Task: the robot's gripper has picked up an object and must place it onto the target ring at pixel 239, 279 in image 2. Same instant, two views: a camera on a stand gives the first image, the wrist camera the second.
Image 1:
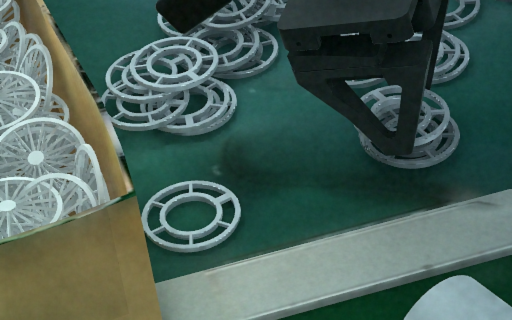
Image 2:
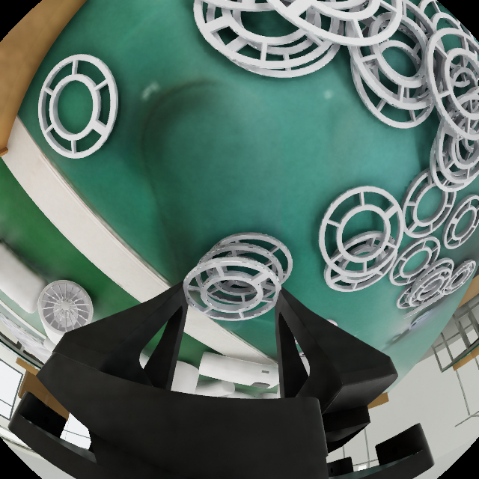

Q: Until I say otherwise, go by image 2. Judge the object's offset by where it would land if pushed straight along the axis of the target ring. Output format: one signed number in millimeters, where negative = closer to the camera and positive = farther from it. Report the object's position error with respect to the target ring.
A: -5.2

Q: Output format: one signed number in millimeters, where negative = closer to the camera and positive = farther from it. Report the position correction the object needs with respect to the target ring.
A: 5.2

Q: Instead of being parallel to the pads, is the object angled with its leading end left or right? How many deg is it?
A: Unclear from this view: probably between 8.0° left and 21.0° right. A closer look or another angle would help.

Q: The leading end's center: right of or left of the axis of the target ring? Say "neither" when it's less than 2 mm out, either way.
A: Left

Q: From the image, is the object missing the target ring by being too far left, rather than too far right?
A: Yes
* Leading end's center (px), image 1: x=400, y=119
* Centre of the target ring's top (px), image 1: x=411, y=133
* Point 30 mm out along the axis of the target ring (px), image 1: x=411, y=89
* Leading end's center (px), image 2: x=231, y=290
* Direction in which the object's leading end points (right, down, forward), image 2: [-0.02, -0.63, 0.78]
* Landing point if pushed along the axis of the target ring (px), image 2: x=232, y=273
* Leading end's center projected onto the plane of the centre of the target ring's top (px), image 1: x=400, y=136

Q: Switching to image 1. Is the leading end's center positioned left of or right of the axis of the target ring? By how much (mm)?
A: Left, 5.8 mm
